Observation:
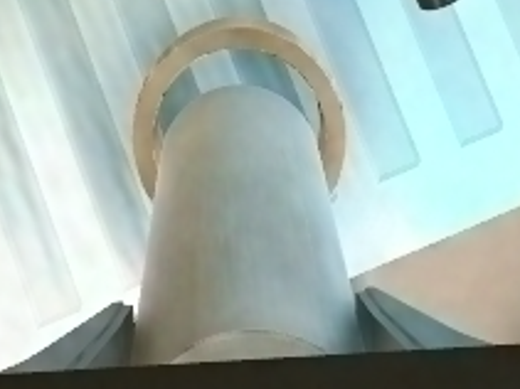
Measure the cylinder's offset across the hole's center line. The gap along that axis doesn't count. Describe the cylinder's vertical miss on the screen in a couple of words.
Too far down
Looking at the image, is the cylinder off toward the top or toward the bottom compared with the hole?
It's off toward the bottom of the image.
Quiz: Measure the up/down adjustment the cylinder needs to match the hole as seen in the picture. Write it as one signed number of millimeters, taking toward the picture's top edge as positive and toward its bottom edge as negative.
+4 mm
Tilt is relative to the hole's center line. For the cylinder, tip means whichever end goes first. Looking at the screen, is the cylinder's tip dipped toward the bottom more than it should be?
No
